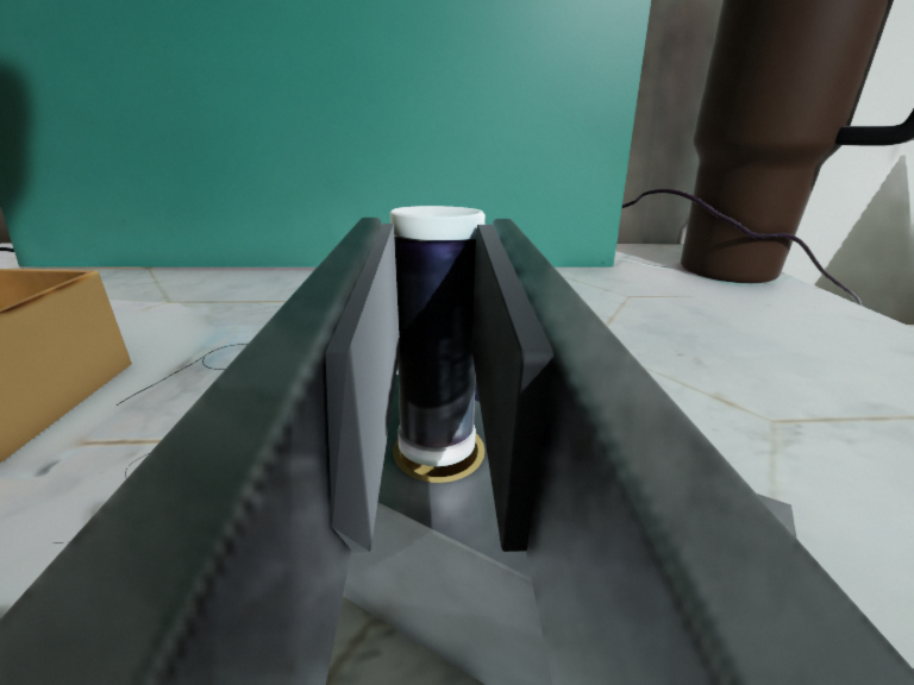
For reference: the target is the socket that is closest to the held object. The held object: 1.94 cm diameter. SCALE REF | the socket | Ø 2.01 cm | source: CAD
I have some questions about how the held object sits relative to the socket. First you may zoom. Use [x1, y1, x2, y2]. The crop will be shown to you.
[260, 160, 720, 620]
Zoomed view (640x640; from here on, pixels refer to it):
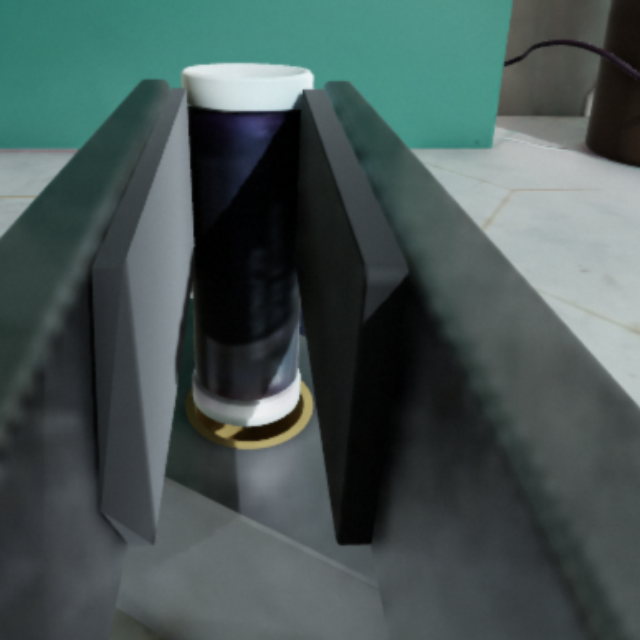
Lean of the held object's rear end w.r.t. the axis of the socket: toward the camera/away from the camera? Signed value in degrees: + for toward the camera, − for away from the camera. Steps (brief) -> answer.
Leading end at (246, 394)
50 mm back along its center line: (247, 119)
If it were straight, that would be at (246, 125)
The difference has a component of 6.7 px away from the camera
At about 1.78 px/mm, that's 6.7 / 1.78 = 3.8 mm
Its rear end leans asin(3.8 / 50) = 4° that way, so its leading end points toward the camera
Answer: -4
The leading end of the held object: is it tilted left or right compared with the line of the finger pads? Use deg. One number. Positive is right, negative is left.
0
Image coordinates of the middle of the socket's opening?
(249, 401)
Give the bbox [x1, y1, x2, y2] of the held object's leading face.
[193, 364, 299, 428]
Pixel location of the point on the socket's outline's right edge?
(303, 401)
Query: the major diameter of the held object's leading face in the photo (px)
106
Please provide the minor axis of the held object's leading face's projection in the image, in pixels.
64
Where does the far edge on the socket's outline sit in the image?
(249, 367)
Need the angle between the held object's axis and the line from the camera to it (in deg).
54
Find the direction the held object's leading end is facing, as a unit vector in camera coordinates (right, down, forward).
[-0.02, 0.92, 0.39]
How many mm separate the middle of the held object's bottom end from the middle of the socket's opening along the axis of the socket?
2.0 mm
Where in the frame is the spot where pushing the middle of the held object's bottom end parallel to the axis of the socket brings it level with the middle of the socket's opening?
(246, 402)
